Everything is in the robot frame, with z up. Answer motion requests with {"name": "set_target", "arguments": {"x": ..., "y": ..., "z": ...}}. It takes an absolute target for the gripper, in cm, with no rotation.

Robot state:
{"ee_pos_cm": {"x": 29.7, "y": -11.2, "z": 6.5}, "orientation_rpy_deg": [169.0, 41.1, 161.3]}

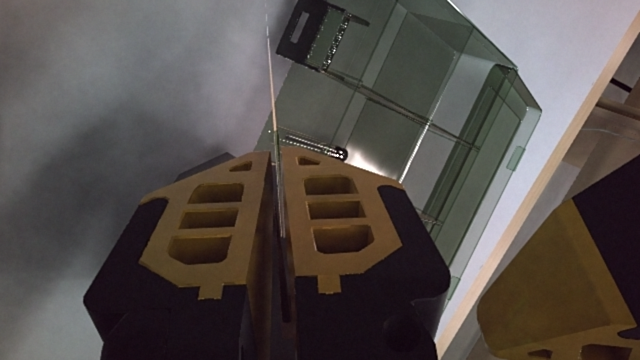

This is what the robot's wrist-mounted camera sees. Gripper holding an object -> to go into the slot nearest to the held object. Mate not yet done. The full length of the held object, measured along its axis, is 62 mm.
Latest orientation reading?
[169.0, 41.1, 161.3]
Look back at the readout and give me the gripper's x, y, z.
{"x": 29.7, "y": -11.2, "z": 6.5}
